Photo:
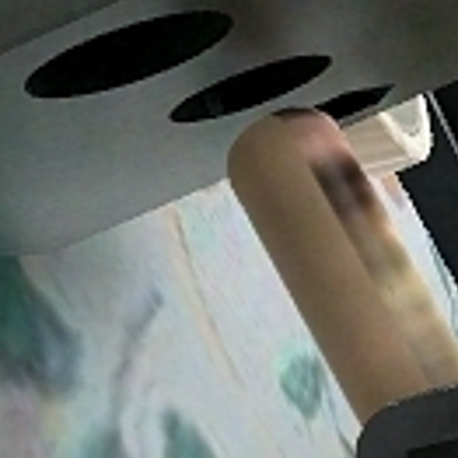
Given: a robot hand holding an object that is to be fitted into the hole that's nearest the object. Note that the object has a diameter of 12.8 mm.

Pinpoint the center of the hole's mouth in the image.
[251, 89]
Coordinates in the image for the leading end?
[265, 121]
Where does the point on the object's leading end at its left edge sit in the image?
[221, 144]
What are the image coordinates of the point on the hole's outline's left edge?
[169, 119]
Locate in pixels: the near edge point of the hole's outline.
[244, 71]
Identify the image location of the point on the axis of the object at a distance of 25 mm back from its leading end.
[380, 331]
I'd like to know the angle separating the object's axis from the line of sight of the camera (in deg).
77°
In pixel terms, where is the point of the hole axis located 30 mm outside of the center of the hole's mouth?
[358, 366]
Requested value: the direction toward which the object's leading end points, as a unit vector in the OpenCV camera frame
[-0.49, -0.86, 0.12]
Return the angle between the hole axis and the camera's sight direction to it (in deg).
78°
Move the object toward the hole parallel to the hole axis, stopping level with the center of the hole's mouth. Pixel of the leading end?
[256, 97]
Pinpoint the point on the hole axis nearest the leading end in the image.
[261, 114]
